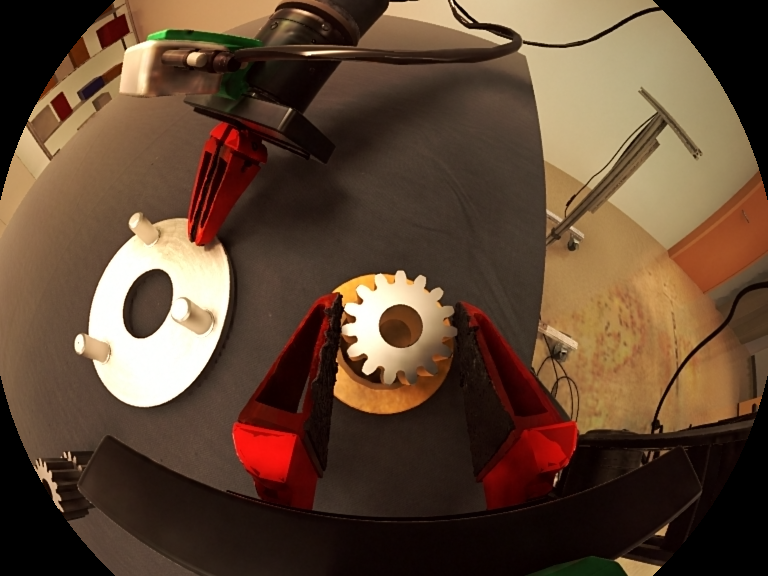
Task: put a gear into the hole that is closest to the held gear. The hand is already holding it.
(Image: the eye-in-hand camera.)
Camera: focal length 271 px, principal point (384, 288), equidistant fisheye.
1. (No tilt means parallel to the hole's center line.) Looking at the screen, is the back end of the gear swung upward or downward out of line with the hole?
downward

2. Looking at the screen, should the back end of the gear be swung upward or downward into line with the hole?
upward

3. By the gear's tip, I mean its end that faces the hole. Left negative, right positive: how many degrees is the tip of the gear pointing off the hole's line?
2.7°

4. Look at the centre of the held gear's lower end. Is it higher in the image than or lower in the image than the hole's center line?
Lower

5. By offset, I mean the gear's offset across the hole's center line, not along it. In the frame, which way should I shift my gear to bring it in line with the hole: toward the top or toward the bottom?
top

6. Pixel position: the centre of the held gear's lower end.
(394, 336)

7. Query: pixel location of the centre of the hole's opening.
(383, 339)

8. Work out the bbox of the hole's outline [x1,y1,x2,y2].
[339, 298, 426, 383]

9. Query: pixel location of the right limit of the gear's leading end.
(440, 336)

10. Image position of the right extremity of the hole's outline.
(427, 340)

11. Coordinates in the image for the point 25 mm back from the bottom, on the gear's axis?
(400, 325)

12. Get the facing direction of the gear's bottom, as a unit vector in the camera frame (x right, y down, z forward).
[-0.06, 0.31, 0.95]

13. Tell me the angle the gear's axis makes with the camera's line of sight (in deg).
9.8°

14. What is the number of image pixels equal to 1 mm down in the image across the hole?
2.0

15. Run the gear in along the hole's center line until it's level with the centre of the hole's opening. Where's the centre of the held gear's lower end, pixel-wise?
(390, 342)

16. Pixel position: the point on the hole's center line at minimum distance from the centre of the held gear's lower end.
(387, 332)
